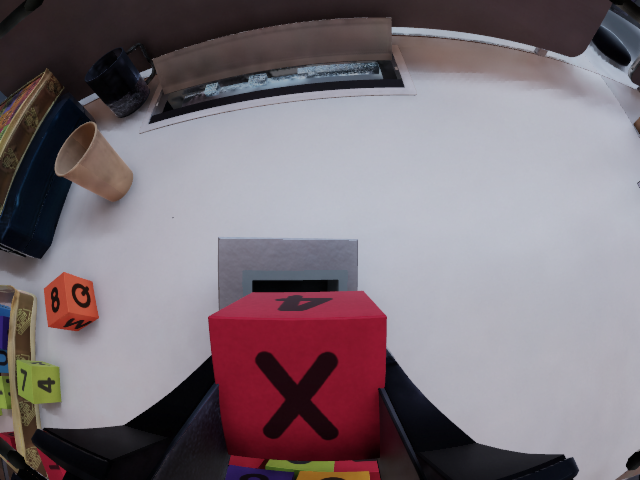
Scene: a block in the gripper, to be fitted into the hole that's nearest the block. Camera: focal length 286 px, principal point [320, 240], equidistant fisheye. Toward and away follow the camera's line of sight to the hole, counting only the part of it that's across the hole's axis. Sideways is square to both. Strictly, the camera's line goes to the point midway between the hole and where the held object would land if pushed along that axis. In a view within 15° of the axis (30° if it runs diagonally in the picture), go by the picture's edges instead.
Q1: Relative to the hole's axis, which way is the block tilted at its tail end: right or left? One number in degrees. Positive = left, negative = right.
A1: 13
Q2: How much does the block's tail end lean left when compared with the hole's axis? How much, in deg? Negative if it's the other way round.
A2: 13
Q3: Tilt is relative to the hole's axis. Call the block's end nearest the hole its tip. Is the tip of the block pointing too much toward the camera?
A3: No
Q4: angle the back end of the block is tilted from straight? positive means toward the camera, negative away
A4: +7°
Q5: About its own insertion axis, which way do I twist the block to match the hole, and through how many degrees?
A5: Clockwise, through 2 degrees.
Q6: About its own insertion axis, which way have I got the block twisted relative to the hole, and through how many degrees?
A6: Counterclockwise, through 2 degrees.
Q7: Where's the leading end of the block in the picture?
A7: [308, 345]
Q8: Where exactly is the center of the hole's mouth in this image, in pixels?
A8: [296, 322]
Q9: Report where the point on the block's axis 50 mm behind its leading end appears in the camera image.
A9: [298, 399]
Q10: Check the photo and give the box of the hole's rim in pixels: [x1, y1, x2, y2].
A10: [252, 279, 338, 364]
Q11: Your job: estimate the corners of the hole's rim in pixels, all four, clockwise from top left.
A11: [252, 280], [338, 279], [337, 359], [254, 364]
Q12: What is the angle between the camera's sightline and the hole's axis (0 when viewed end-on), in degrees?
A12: 17°
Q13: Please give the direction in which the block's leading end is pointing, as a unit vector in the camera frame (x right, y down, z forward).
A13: [0.02, 0.04, 1.00]
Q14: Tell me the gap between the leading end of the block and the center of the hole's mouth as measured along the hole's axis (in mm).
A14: 41.6 mm
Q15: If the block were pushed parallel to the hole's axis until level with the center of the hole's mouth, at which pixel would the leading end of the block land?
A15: [295, 323]
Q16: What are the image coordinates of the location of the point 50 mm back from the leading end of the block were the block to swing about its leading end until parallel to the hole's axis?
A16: [341, 398]
